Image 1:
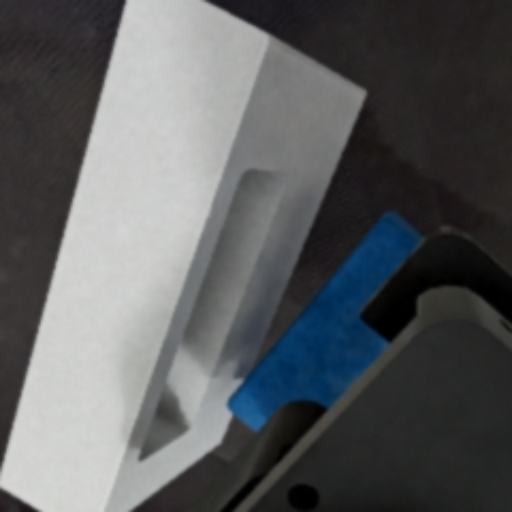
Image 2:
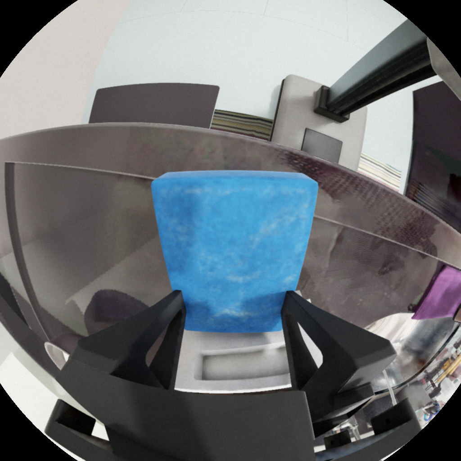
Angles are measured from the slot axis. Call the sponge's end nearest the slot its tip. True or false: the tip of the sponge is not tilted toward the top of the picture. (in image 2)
True
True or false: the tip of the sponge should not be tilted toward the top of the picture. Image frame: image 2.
False
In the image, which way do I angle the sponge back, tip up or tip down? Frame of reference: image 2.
Tip up
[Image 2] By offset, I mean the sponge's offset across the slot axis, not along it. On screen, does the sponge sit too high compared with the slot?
Yes
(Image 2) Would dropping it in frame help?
Yes
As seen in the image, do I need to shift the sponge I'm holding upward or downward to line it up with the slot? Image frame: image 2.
downward
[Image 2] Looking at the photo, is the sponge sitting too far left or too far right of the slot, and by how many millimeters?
Too far left, 4 mm
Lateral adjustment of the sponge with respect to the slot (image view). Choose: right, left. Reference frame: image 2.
Right
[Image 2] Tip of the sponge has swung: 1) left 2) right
1
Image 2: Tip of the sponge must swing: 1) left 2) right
2
